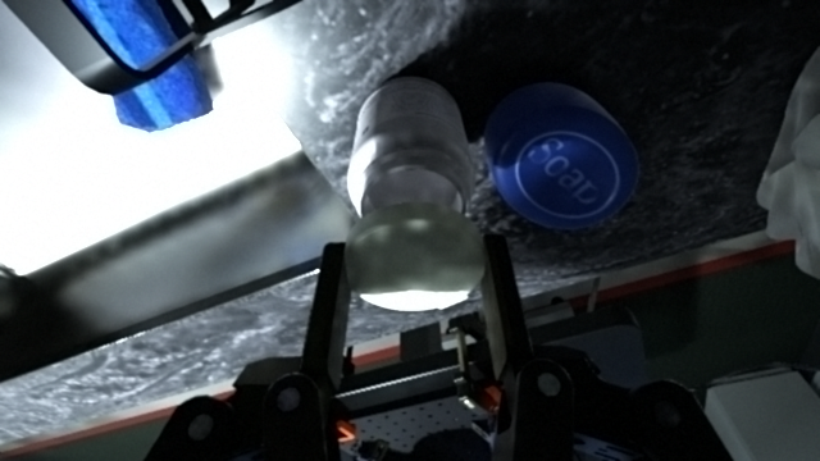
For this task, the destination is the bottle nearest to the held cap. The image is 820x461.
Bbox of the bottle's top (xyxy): [359, 164, 466, 248]
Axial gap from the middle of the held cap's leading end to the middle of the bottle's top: 19 mm
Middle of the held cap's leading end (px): (413, 252)
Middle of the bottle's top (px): (413, 210)
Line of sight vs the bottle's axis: 39 degrees
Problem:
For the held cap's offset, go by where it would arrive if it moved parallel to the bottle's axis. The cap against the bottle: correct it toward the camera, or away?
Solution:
toward the camera
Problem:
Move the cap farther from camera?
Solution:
No
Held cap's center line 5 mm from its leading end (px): (414, 265)
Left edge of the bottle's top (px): (359, 212)
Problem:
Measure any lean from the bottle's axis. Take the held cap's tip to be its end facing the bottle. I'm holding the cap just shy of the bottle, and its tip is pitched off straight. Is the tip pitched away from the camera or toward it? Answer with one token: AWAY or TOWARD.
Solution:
TOWARD
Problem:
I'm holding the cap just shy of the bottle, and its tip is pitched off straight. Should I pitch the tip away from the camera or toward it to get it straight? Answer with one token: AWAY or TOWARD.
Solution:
AWAY
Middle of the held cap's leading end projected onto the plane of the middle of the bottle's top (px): (412, 214)
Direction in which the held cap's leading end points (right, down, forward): [-0.03, -0.72, 0.69]
